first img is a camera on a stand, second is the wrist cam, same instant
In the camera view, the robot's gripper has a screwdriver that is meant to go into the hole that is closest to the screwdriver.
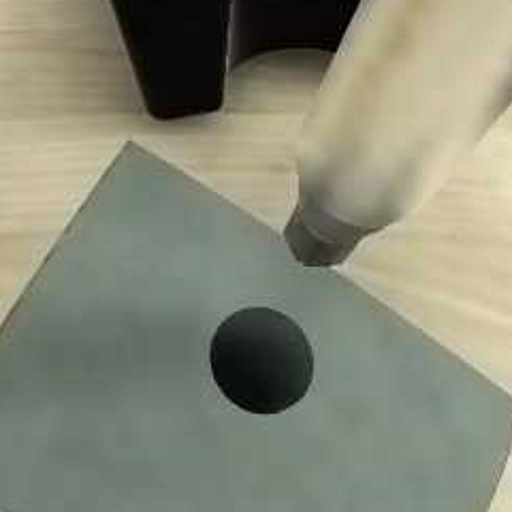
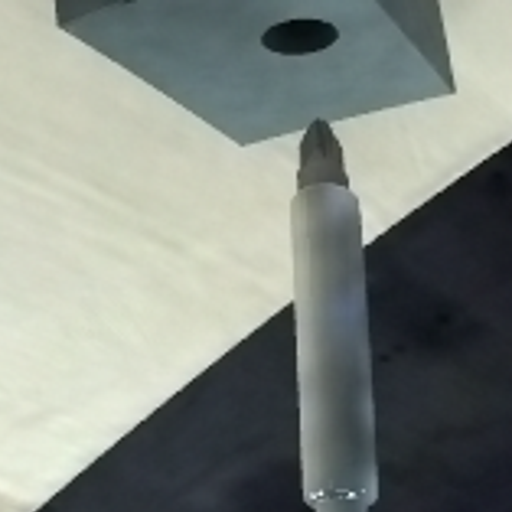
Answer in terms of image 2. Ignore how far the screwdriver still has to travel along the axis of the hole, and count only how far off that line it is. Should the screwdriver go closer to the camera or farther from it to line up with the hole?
Farther

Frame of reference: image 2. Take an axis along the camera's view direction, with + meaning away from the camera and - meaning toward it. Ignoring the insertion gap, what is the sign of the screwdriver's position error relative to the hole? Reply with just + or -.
-

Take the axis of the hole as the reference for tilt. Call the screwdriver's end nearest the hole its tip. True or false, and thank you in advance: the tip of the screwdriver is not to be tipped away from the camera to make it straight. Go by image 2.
True

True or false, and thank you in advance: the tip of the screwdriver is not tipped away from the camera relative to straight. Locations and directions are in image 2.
False

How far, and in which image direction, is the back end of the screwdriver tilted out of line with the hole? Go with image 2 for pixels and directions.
3.1° to the left
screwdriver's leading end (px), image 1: (306, 253)
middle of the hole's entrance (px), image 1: (262, 360)
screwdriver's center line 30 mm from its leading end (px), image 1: (454, 25)
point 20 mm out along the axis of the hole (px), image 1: (345, 306)
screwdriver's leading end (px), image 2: (318, 123)
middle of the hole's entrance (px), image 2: (299, 37)
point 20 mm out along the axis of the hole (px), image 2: (315, 144)
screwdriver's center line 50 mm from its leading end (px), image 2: (337, 424)
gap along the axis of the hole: 19.0 mm
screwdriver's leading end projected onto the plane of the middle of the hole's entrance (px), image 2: (303, 19)
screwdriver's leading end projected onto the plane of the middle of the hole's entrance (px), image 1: (236, 315)
